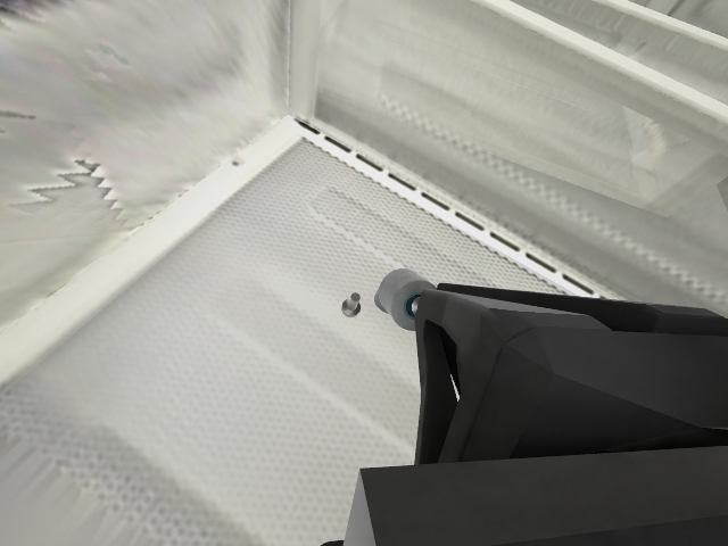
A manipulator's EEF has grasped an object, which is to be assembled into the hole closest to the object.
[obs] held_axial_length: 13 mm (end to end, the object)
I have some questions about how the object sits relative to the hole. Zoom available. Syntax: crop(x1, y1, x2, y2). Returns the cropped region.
crop(350, 250, 470, 370)
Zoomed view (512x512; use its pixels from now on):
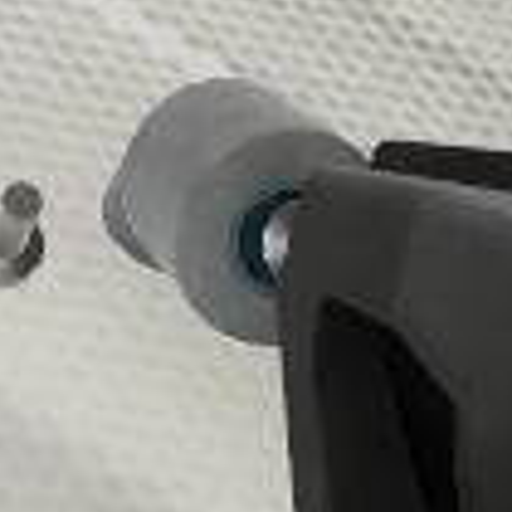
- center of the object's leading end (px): (297, 249)
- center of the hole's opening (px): (286, 240)
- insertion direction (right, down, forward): [-0.21, -0.24, 0.95]
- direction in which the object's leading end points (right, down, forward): [-0.25, 0.22, 0.94]
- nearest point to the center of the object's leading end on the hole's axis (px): (295, 247)
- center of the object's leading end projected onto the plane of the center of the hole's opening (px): (288, 241)
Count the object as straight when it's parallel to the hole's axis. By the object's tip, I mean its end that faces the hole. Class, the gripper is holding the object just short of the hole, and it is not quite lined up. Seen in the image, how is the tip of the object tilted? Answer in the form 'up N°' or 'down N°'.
down 27°
